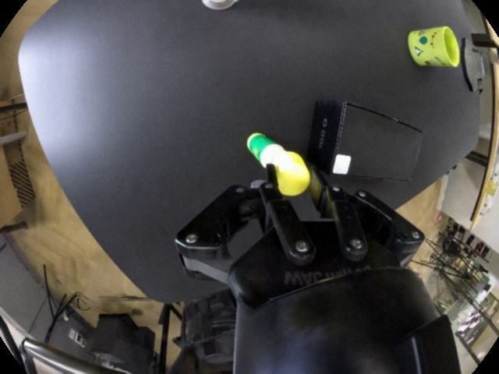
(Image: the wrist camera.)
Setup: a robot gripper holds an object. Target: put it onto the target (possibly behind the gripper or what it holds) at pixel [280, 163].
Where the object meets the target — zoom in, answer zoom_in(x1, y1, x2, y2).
zoom_in(230, 90, 330, 190)
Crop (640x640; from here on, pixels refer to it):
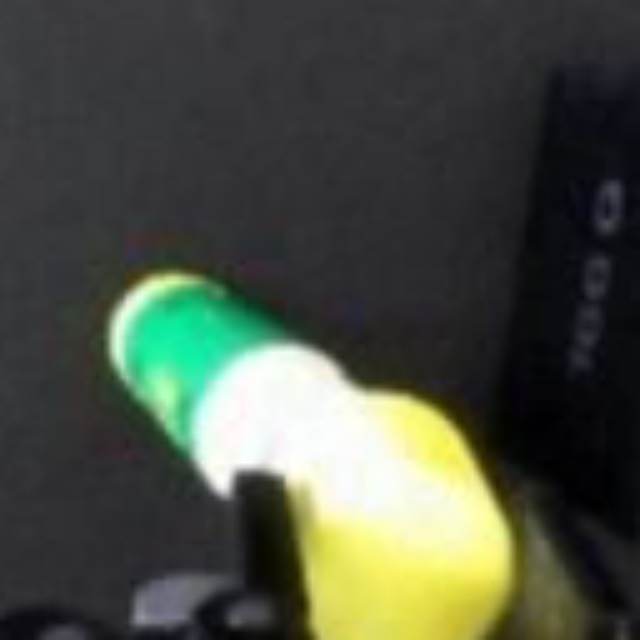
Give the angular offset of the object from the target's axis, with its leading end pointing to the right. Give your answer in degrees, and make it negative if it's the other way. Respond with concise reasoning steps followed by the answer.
Leading end at (372, 490)
20 mm back along its center line: (393, 549)
If it were straight, that would be at (424, 535)
The difference has a component of 28.5 px to the left
At about 6.83 px/mm, that's 28.5 / 6.83 = 4.2 mm
Its tail end leans asin(4.2 / 20) = 12° that way, so its leading end points to the right
Answer: 12
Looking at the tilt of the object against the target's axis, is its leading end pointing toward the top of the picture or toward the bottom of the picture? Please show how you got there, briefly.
Leading end at (372, 490)
20 mm back along its center line: (393, 549)
If it were straight, that would be at (424, 535)
The difference has a component of 14.6 px toward the bottom of the picture
At about 7.0 px/mm, that's 14.6 / 7.0 = 2.1 mm
Its tail end leans asin(2.1 / 20) = 6° that way, so its leading end points toward the top of the picture
Answer: Up
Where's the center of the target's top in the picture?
(324, 472)
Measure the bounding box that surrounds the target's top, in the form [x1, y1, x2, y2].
[246, 392, 400, 548]
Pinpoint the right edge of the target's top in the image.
(400, 469)
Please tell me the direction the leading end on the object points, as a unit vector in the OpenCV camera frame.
[0.03, -0.49, 0.87]
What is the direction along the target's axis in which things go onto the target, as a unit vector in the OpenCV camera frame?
[-0.18, -0.39, 0.90]
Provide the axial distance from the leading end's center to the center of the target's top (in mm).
8.0
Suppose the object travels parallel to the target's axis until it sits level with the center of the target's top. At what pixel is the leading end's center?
(354, 474)
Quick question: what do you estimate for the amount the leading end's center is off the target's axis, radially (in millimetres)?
4.9
